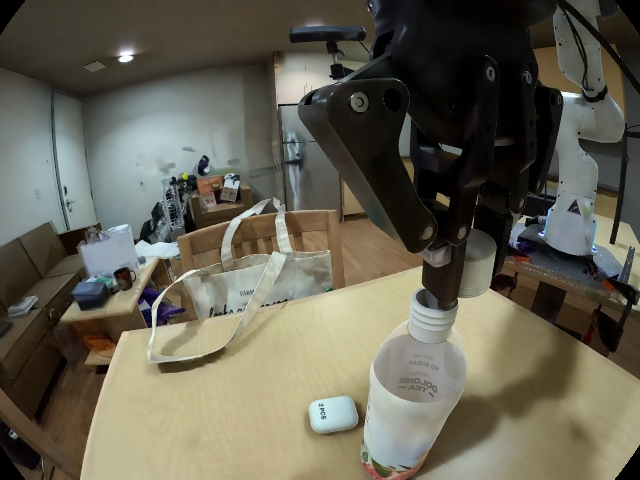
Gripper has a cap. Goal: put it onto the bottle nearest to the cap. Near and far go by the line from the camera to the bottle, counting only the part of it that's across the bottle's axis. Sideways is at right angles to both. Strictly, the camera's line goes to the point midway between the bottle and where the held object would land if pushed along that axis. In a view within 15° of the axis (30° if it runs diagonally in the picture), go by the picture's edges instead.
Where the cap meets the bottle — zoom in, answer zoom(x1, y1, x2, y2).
zoom(380, 200, 540, 360)
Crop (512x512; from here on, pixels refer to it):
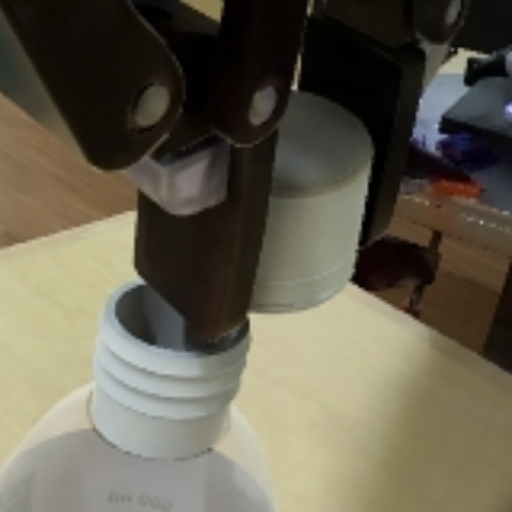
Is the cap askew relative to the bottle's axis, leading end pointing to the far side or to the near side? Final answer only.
far side
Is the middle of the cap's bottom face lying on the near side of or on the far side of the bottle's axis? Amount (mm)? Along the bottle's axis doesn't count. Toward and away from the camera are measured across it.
far side, 10 mm
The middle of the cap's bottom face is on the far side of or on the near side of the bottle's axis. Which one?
far side
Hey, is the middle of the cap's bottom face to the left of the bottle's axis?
no
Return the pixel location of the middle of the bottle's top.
(177, 314)
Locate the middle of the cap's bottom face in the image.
(265, 250)
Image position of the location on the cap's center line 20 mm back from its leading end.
(277, 150)
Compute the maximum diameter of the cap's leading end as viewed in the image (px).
180 px
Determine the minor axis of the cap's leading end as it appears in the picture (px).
120 px
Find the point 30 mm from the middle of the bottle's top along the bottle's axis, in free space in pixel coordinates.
(201, 145)
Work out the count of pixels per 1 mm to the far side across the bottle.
3.2
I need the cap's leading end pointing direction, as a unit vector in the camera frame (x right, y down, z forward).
[0.20, 0.86, 0.48]
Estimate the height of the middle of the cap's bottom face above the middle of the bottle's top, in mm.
9 mm
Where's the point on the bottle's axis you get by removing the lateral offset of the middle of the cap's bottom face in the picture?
(185, 267)
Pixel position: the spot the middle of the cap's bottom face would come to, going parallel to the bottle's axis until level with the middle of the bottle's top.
(256, 295)
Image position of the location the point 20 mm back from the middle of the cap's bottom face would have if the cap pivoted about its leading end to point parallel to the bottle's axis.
(283, 139)
